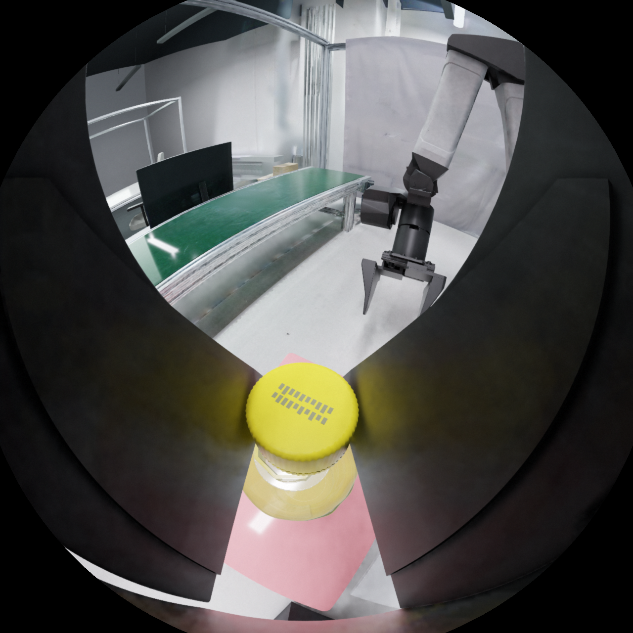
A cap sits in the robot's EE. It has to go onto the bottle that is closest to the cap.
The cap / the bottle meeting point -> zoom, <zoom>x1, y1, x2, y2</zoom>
<zoom>220, 330, 400, 510</zoom>
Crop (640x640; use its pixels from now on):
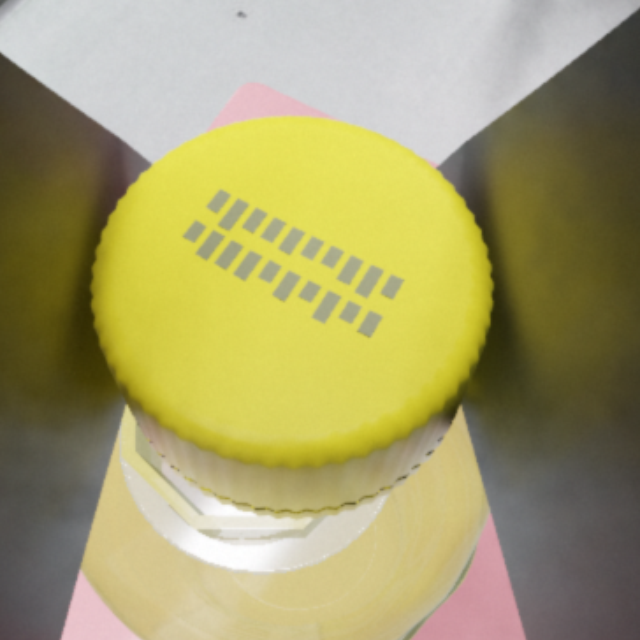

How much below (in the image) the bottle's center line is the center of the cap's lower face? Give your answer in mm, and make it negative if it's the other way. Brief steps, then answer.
Lower end at (294, 360), bottle at (246, 409)
Gap along the axis ≈ 4.5 mm
Pushed straight on, it lands at (295, 371)
Its miss has a component of 39.3 px up in the image
Scale that way ≈ 9.47 px/mm
Offset = 39.3 / 9.47 = 4.1 mm
So: -4.1

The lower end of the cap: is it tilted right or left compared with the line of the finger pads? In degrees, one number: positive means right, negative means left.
0

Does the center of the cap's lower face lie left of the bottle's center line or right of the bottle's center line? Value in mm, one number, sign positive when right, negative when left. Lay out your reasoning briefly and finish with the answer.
Lower end at (294, 360), bottle at (246, 409)
Gap along the axis ≈ 4.5 mm
Pushed straight on, it lands at (295, 371)
Its miss has a component of 47.9 px right
Scale that way ≈ 10.17 px/mm
Offset = 47.9 / 10.17 = 4.7 mm
So: 4.7

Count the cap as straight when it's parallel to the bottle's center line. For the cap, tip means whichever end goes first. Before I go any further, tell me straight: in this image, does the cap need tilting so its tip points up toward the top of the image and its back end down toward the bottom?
Yes

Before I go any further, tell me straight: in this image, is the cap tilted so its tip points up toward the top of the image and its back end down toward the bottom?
No
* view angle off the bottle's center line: 13°
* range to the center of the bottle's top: 8.6 cm
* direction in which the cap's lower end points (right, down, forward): [-0.04, 0.76, 0.65]
